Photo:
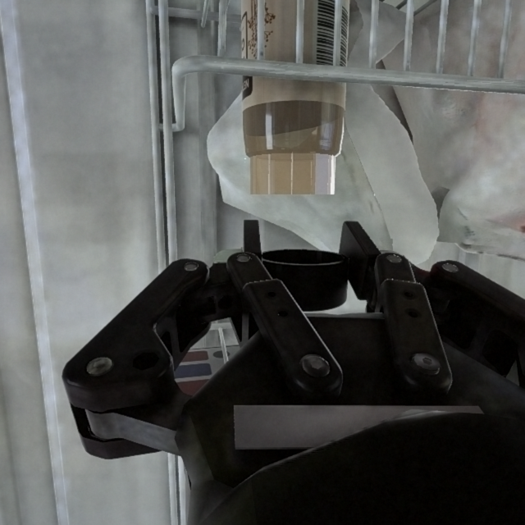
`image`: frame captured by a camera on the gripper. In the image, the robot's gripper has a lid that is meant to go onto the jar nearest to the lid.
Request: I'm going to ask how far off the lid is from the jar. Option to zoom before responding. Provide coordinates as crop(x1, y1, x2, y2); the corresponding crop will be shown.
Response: crop(180, 130, 400, 350)
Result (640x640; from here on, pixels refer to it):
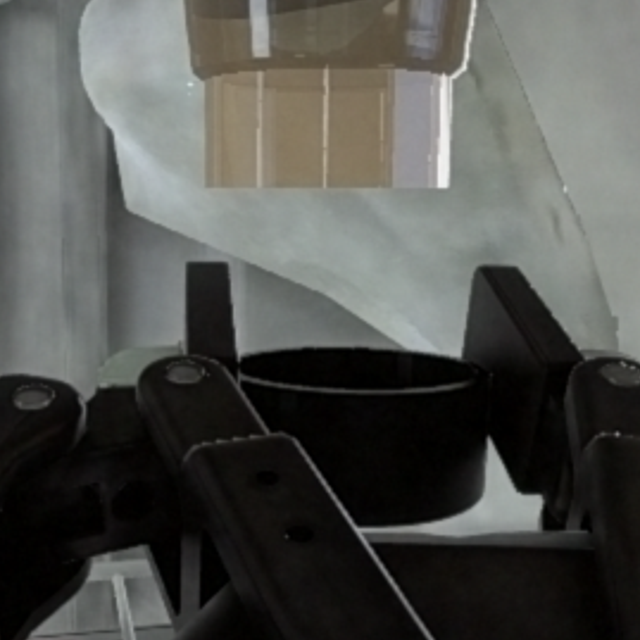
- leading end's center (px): (353, 366)
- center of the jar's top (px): (324, 189)
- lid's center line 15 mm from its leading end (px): (350, 455)

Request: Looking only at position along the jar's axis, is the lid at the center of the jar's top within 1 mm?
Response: no
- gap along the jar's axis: 28.2 mm
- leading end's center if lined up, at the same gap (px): (319, 364)
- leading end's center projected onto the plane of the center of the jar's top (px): (359, 189)
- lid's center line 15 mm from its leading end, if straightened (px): (350, 455)

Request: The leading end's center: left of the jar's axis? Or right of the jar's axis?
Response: right

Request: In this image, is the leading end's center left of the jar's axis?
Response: no

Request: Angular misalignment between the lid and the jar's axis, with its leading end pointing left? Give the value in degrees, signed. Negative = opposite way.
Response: 0
